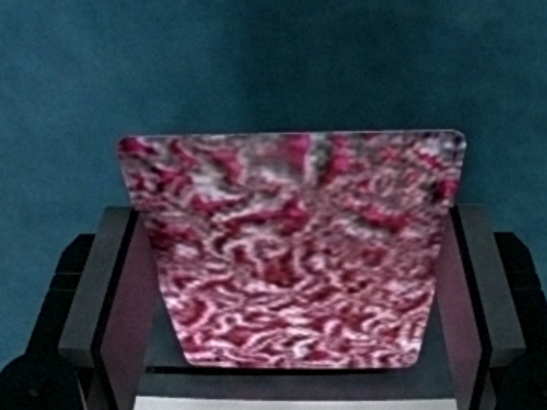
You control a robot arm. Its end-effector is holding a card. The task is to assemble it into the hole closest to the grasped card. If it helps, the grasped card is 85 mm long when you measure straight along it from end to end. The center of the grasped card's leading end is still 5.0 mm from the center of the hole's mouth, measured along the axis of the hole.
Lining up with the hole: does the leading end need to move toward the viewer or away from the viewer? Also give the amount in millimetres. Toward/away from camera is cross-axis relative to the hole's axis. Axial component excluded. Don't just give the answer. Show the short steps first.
Leading end at (301, 367), hole at (265, 372)
Gap along the axis ≈ 5.0 mm
Pushed straight in, it lands at (301, 379)
Its miss has a component of 9.5 px toward the viewer
Scale that way ≈ 3.02 px/mm
Offset = 9.5 / 3.02 = 3.1 mm
Answer: away, 3.1 mm
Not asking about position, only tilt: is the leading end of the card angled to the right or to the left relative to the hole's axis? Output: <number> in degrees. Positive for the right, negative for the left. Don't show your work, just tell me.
1
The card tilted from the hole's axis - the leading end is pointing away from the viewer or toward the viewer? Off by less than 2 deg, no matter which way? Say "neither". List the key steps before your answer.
If it were straight, the card would be seen about 40° from end-on
It's seen about 25° from end-on
Its back end leans 40 - 25 = 15° toward the viewer, so its leading end points away from the viewer
Answer: away
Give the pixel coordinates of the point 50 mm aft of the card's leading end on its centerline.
(295, 258)
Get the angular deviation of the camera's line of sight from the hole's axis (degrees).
40 deg
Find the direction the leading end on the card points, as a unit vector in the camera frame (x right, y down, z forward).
[0.00, 0.66, 0.75]
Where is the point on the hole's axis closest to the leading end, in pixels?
(264, 360)
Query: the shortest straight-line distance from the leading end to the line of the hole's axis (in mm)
9.7 mm
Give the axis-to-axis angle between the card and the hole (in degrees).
15 deg
